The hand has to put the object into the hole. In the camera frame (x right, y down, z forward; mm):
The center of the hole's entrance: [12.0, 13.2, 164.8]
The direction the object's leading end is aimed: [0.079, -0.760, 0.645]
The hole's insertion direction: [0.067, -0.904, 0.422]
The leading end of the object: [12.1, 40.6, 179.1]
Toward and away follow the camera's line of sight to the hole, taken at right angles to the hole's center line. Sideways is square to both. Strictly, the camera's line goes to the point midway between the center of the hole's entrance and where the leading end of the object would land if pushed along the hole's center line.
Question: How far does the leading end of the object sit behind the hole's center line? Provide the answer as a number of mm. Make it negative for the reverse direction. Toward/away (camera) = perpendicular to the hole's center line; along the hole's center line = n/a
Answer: 24.6
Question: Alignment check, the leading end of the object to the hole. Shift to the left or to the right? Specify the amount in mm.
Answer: 0.0 mm
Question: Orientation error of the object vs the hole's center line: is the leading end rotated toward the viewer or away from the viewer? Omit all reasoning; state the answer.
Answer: away
